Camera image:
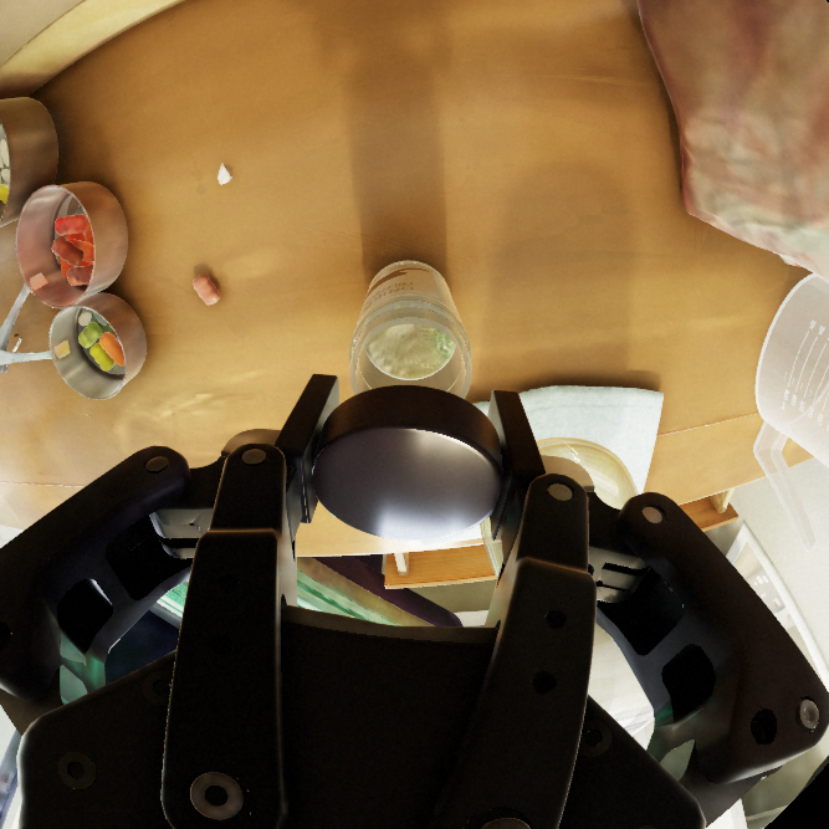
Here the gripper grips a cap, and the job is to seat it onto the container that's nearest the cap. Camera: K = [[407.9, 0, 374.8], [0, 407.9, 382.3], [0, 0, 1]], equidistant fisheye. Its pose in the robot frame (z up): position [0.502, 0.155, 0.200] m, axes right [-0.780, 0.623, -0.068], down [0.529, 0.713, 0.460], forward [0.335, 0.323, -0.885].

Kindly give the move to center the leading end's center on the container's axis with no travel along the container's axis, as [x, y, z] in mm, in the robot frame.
[-3.0, -3.1, 0.0]
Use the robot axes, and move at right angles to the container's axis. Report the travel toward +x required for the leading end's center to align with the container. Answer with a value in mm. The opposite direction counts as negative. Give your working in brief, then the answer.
Move to the right ≈ 0.6 mm, along [-0.81, 0.58, 0.00]
Move away from the viewer ≈ -4.2 mm, along [0.58, 0.81, 0.00]
x: 0.6 × -0.81 + -4.2 × 0.58 = -2.9 mm
Answer: -2.9
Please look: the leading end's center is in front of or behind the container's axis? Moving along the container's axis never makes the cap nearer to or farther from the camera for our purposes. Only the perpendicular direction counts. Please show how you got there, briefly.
Leading end at (409, 454), container at (410, 376)
Gap along the axis ≈ 34.2 mm
Pushed straight on, it lands at (409, 388)
Its miss has a component of 12.0 px away from the viewer
Scale that way ≈ 2.84 px/mm
Offset = 12.0 / 2.84 = 4.2 mm
Answer: behind
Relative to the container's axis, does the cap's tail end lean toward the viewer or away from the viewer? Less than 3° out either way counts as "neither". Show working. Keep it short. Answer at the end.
Leading end at (409, 454)
10 mm back along its center line: (406, 487)
If it were straight, that would be at (409, 481)
The difference has a component of 6.4 px away from the viewer
At about 3.29 px/mm, that's 6.4 / 3.29 = 1.9 mm
Its tail end leans asin(1.9 / 10) = 11° that way, so its leading end points toward the viewer
Answer: away
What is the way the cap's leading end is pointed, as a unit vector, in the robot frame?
[-0.17, -0.12, -0.98]
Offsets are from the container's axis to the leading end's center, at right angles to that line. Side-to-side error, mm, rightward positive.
-0.6 mm
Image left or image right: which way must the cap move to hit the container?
Image right
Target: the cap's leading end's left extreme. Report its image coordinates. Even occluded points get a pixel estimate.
(321, 449)
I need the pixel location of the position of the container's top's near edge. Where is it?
(409, 316)
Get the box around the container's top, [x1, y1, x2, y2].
[349, 317, 472, 427]
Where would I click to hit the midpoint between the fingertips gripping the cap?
(413, 410)
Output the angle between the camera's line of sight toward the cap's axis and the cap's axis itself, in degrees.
49
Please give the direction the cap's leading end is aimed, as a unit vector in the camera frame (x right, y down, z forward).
[0.13, -0.62, 0.77]
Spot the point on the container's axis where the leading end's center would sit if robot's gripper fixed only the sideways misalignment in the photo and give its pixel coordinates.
(411, 440)
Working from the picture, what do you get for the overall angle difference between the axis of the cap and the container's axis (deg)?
12
